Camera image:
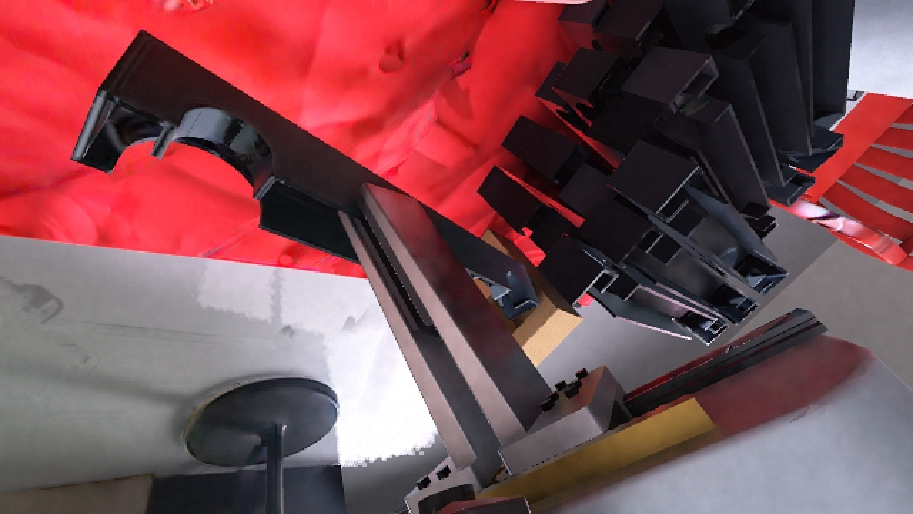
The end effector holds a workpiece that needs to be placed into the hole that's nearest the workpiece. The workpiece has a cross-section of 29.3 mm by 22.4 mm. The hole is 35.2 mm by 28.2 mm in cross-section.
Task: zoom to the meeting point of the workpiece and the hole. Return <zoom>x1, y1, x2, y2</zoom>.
<zoom>420, 210, 600, 390</zoom>
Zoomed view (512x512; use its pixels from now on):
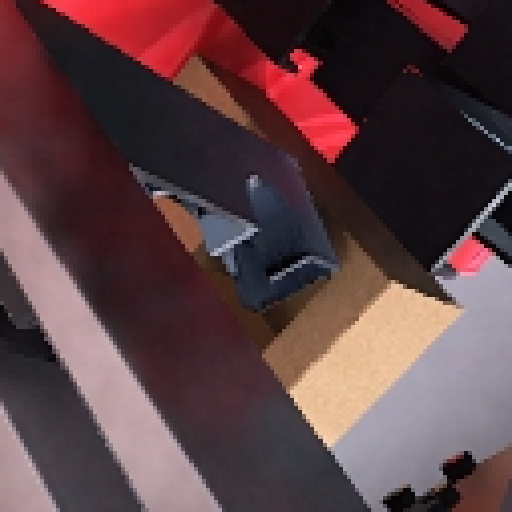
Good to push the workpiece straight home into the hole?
Not yet. Tilt the workpiece's back end 2° down in the image and 7° away from the camera, pivoting on its leading end. Turn it 17° counterclockwise, as seen from its back end. Move the workpiece 9.4 mm down in the image and 6.1 mm away from the camera. Then slide it straight in.
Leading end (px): [277, 235]
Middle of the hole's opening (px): [252, 269]
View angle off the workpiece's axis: 33°
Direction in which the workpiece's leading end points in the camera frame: [0.63, 0.32, 0.71]
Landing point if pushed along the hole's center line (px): [285, 238]
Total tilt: 7°
